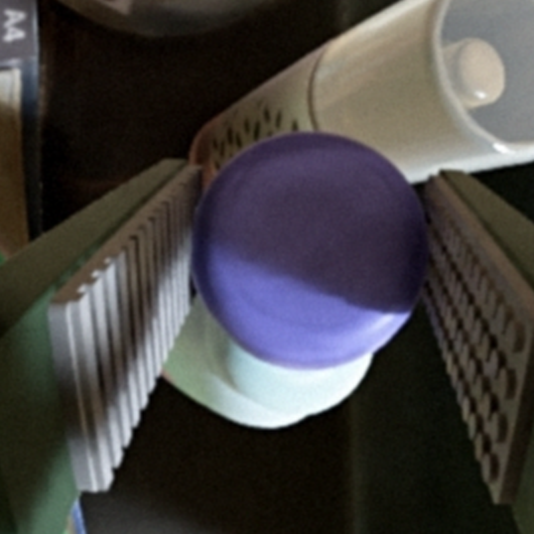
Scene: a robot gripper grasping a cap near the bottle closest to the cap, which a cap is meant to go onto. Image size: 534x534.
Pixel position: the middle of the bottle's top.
(302, 332)

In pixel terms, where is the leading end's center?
(308, 261)

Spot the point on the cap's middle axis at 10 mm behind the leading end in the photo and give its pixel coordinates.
(309, 246)

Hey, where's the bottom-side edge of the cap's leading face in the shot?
(293, 370)

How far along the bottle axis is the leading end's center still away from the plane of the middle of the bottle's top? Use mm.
20.6 mm

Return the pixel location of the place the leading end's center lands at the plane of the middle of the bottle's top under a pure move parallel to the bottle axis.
(269, 260)

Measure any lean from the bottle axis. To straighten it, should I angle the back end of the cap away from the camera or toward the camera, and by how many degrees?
Away from the camera, 26 degrees

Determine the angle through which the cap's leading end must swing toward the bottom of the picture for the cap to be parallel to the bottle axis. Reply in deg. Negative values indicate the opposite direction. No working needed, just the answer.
-12

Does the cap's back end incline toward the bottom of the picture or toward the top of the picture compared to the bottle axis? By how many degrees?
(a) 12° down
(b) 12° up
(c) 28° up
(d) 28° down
b

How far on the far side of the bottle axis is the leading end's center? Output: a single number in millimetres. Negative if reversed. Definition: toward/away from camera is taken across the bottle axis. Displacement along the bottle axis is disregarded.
-10.4
